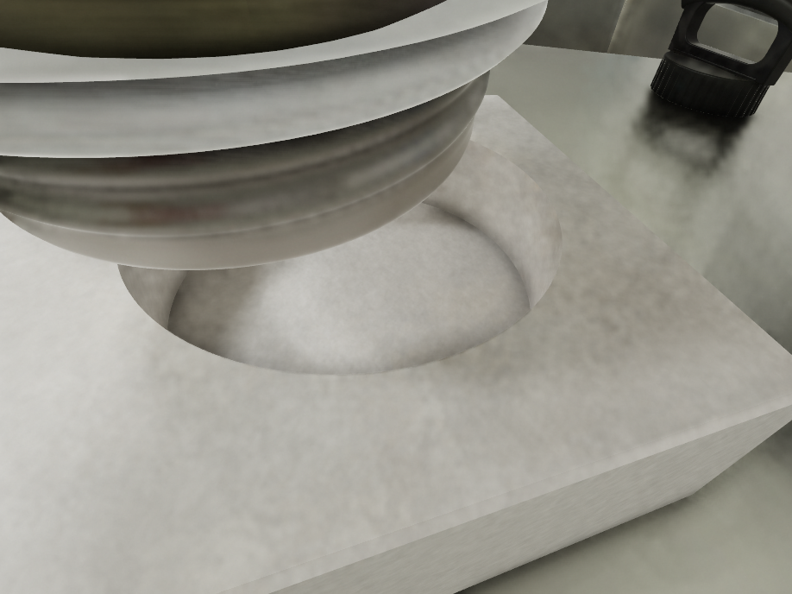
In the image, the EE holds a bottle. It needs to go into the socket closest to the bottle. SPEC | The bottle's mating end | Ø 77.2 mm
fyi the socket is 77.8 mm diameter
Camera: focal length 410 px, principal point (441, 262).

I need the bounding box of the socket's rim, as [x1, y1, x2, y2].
[116, 117, 562, 374]

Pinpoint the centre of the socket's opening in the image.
(360, 199)

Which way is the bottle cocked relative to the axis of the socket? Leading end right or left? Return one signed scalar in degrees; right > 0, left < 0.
4

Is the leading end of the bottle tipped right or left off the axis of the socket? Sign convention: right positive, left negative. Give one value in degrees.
4

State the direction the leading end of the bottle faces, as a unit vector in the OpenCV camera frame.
[-0.09, 0.62, 0.78]

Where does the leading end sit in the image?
(257, 100)

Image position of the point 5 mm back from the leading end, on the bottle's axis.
(247, 62)

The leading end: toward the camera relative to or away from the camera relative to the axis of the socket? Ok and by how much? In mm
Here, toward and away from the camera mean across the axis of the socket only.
toward, 9.3 mm

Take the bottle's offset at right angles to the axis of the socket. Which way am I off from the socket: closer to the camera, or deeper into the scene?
Closer to the camera.

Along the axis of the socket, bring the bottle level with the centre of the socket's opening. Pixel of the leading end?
(283, 234)

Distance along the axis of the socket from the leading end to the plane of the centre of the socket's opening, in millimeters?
22.2 mm

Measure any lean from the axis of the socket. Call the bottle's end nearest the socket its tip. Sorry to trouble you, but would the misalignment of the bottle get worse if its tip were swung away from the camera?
Yes

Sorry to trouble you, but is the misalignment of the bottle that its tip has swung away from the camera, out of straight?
Yes

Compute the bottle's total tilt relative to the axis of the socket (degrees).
10°
